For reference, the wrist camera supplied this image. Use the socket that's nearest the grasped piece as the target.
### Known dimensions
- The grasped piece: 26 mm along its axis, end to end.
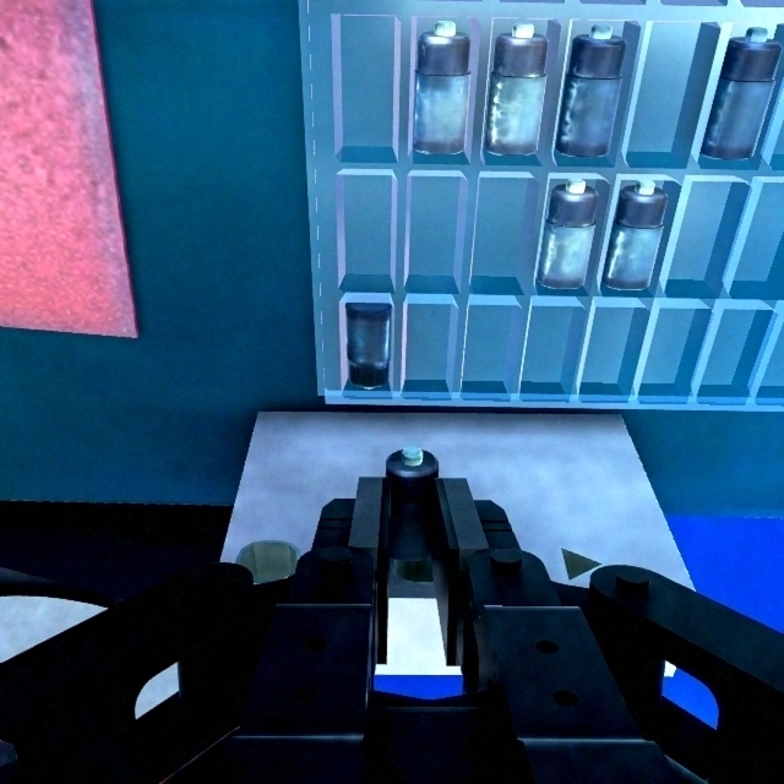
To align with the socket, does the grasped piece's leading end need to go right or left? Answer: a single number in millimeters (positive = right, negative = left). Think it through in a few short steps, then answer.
Leading end at (410, 547), socket at (422, 562)
Gap along the axis ≈ 6.7 mm
Pushed straight in, it lands at (409, 567)
Its miss has a component of 13.0 px left
Scale that way ≈ 4.26 px/mm
Offset = 13.0 / 4.26 = 3.1 mm
So: 3.1

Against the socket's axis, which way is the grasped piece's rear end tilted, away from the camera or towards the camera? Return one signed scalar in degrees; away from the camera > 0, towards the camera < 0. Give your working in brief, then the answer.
If it were straight, the grasped piece would be seen about 43° from end-on
It's seen about 49° from end-on
Its rear end leans 49 - 43 = 6° away from the camera, so its leading end points towards the camera
So: 6

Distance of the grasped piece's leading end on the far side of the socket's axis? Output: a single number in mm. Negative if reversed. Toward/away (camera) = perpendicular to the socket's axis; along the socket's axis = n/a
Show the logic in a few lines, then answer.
Leading end at (410, 547), socket at (422, 562)
Gap along the axis ≈ 6.7 mm
Pushed straight in, it lands at (409, 567)
Its miss has a component of 5.5 px towards the camera
Scale that way ≈ 3.26 px/mm
Offset = 5.5 / 3.26 = 1.7 mm
So: -1.7
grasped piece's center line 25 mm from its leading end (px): (412, 456)
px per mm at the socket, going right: 4.2
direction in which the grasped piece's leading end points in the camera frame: [-0.01, 0.87, 0.49]
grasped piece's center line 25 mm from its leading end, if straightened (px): (412, 463)
